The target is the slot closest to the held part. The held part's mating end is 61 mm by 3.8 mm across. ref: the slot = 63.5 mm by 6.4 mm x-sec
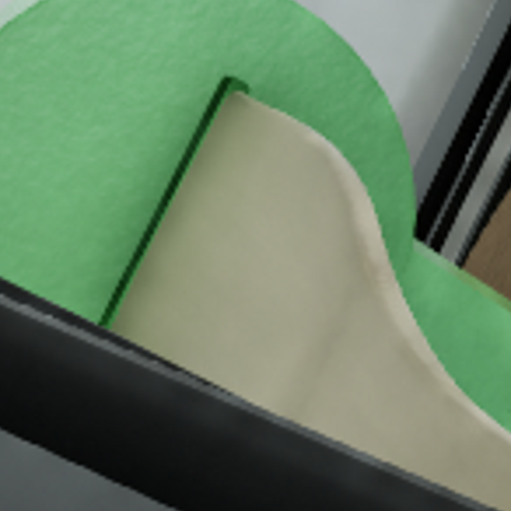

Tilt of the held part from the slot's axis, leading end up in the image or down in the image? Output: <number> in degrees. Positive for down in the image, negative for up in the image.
-2

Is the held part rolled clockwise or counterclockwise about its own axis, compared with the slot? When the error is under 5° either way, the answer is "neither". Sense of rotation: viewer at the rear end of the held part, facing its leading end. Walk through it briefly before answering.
Across its leading end, its midline runs from [104, 349] to [229, 100]
Matched to the slot, that would run from [105, 349] to [228, 99]
So it's rolled about 1° clockwise
=> neither

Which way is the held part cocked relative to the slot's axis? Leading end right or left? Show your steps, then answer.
Leading end at [166, 225]
50 mm back along its center line: [241, 293]
If it were straight, that would be at [193, 286]
The difference has a component of 48.0 px right
At about 5.78 px/mm, that's 48.0 / 5.78 = 8.3 mm
Its rear end leans asin(8.3 / 50) = 10° that way, so its leading end points left
=> Left

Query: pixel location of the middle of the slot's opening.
[167, 221]

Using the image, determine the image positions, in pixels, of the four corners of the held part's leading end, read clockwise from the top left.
[222, 97], [235, 103], [111, 352], [97, 346]

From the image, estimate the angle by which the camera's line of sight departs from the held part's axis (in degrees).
20°

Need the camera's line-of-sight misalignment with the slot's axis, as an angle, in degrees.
13°

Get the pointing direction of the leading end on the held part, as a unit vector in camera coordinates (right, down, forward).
[-0.31, -0.21, 0.93]

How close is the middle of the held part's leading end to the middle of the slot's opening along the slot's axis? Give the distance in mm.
Unclear from nearly end-on: about 0 to 13 mm. A look from the side would help.

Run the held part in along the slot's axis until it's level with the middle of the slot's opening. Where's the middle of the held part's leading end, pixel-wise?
[164, 220]
